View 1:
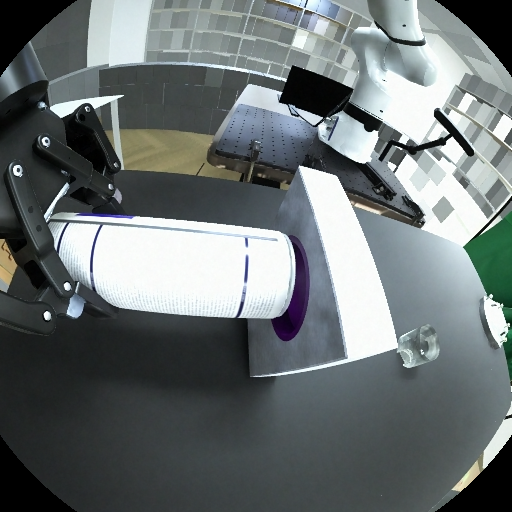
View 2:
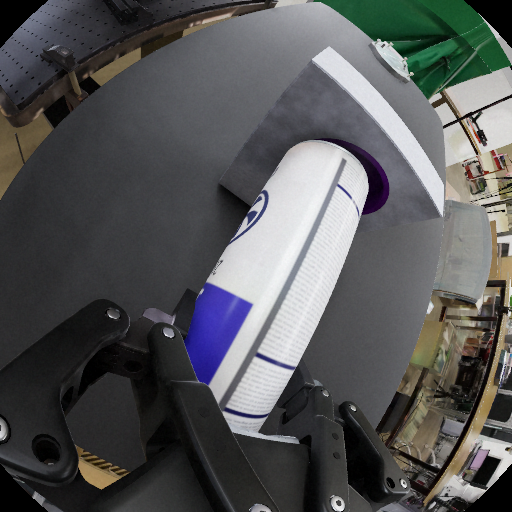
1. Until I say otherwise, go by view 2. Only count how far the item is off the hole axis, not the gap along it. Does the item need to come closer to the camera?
No.

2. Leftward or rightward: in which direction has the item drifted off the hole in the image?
Leftward

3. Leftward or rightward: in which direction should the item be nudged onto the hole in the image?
Rightward

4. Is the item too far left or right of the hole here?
left
